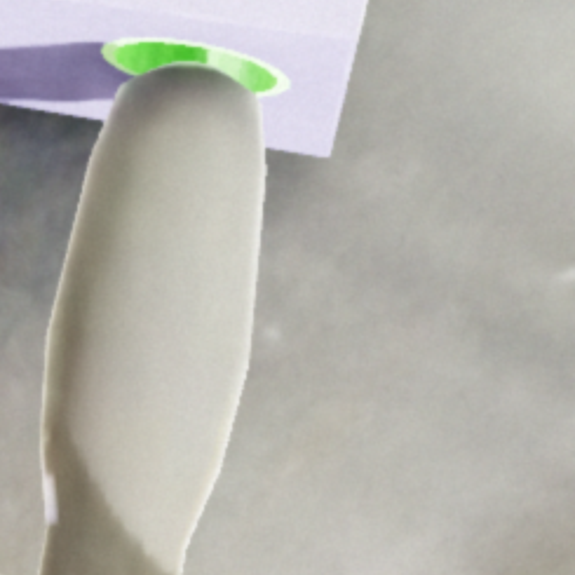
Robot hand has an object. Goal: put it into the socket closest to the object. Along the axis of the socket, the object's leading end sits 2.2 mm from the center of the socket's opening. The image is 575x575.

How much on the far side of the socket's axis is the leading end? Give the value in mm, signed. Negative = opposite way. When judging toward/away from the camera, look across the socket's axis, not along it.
-1.9
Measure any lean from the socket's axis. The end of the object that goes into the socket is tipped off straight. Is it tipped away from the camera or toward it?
away
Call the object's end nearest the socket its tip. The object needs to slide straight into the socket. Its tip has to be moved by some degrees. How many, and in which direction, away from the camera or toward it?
12.9 degrees, toward the camera.
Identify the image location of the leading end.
[195, 80]
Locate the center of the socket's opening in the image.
[194, 69]
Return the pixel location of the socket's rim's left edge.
[112, 53]
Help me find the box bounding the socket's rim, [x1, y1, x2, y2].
[112, 42, 276, 93]
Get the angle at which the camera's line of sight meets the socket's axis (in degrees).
76.1°
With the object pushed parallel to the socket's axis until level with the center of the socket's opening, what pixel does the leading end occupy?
[198, 67]
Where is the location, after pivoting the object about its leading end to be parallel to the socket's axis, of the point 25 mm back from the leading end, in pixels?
[162, 225]
